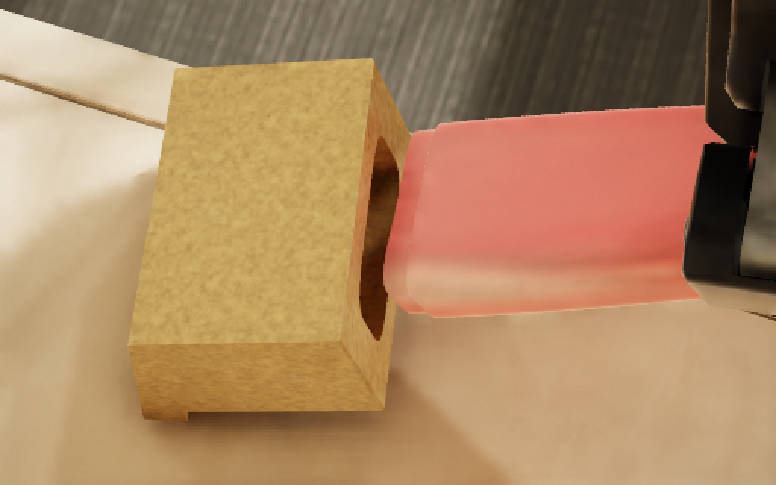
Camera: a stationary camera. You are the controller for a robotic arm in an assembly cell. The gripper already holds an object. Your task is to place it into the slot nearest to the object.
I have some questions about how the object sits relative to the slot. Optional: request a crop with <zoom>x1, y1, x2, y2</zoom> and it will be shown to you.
<zoom>240, 0, 720, 480</zoom>
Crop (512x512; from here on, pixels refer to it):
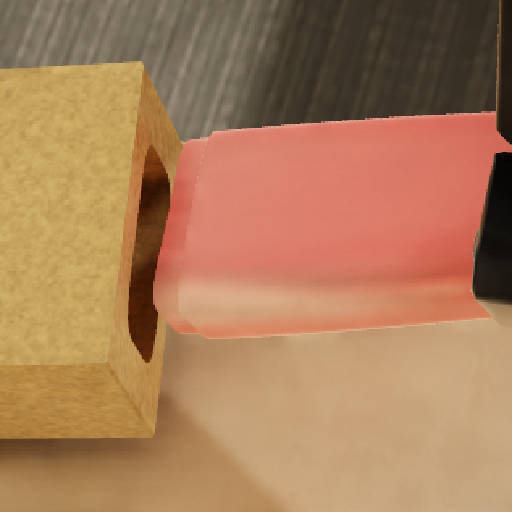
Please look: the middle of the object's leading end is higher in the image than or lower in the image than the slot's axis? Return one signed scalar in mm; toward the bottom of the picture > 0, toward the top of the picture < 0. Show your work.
Leading end at [184, 236], slot at [149, 253]
Gap along the axis ≈ 7.6 mm
Pushed straight in, it lands at [151, 237]
Its miss has a component of 16.0 px toward the top of the picture
Scale that way ≈ 4.65 px/mm
Offset = 16.0 / 4.65 = 3.4 mm
Answer: -3.4
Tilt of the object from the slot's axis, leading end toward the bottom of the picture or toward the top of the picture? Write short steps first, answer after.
Leading end at [184, 236]
50 mm back along its center line: [400, 221]
If it were straight, that would be at [415, 228]
The difference has a component of 7.5 px toward the top of the picture
At about 4.84 px/mm, that's 7.5 / 4.84 = 1.5 mm
Its tail end leans asin(1.5 / 50) = 2° that way, so its leading end points toward the bottom of the picture
Answer: down
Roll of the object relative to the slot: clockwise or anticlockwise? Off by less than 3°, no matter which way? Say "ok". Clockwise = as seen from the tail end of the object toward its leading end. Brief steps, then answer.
Across its leading end, its midline runs from [168, 323] to [201, 152]
Matched to the slot, that would run from [168, 323] to [200, 151]
So it's rolled about 0°
Answer: ok
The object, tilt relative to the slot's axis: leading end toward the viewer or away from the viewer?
away
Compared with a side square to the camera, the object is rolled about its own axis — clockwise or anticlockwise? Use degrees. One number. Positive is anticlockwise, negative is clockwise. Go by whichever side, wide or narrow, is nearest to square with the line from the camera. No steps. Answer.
-30
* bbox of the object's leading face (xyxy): [153, 139, 214, 333]
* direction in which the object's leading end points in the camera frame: [-0.88, 0.06, 0.48]
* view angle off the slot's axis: 74°
